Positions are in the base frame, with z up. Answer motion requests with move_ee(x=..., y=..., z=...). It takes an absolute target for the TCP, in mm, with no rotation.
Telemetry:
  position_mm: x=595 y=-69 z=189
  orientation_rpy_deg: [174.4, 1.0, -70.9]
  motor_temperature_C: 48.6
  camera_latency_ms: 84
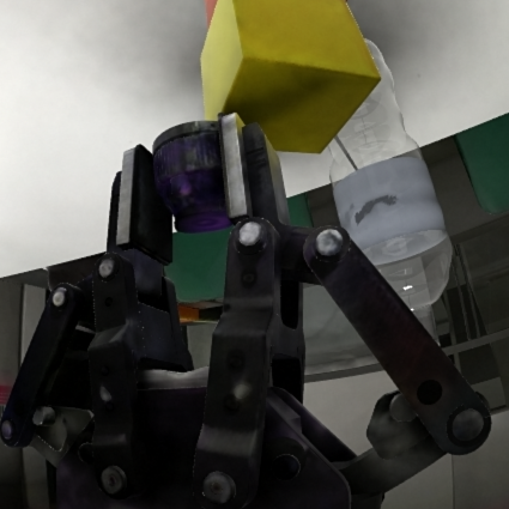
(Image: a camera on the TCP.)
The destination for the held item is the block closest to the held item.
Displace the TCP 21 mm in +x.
move_ee(x=616, y=-69, z=189)
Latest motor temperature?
48.6 C
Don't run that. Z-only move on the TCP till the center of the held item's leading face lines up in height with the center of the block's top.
move_ee(x=595, y=-69, z=183)
